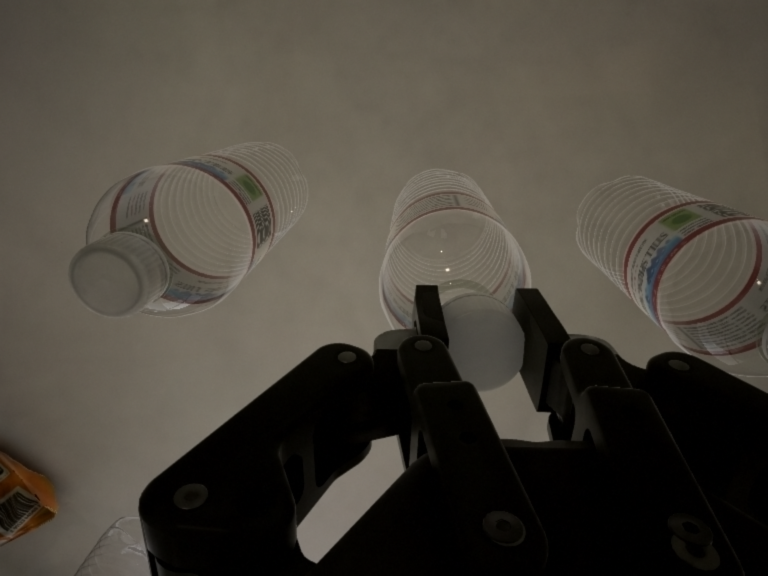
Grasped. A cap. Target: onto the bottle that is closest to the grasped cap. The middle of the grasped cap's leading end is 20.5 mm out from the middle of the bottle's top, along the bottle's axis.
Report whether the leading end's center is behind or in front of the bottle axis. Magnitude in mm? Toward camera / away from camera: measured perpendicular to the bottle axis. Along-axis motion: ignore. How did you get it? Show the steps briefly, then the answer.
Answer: Leading end at (472, 333), bottle at (459, 319)
Gap along the axis ≈ 20.5 mm
Pushed straight on, it lands at (466, 309)
Its miss has a component of 8.3 px toward the viewer
Scale that way ≈ 2.55 px/mm
Offset = 8.3 / 2.55 = 3.3 mm
Answer: in front, 3.3 mm
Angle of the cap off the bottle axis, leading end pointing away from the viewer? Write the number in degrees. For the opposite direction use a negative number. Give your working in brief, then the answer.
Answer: If it were straight, the cap would be seen about 26° from end-on
It's seen about 24° from end-on
Its tail end leans 26 - 24 = 2° toward the viewer, so its leading end points away from the viewer
Answer: 2
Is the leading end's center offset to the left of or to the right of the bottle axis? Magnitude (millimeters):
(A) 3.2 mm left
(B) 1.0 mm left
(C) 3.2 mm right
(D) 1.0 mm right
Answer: C
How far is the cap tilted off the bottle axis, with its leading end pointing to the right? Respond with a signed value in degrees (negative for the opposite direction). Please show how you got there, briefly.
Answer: Leading end at (472, 333)
10 mm back along its center line: (478, 345)
If it were straight, that would be at (476, 347)
The difference has a component of 2.4 px to the right
At about 3.32 px/mm, that's 2.4 / 3.32 = 0.7 mm
Its tail end leans asin(0.7 / 10) = 4° that way, so its leading end points to the left
Answer: -4
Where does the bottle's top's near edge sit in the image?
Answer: (451, 281)
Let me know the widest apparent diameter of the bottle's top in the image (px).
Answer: 83 px
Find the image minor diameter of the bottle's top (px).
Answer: 74 px
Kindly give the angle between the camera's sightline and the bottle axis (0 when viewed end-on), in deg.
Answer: 24°
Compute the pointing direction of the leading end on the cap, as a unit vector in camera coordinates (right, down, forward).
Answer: [0.00, -0.29, 0.96]
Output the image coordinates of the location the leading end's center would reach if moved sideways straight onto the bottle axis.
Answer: (464, 344)
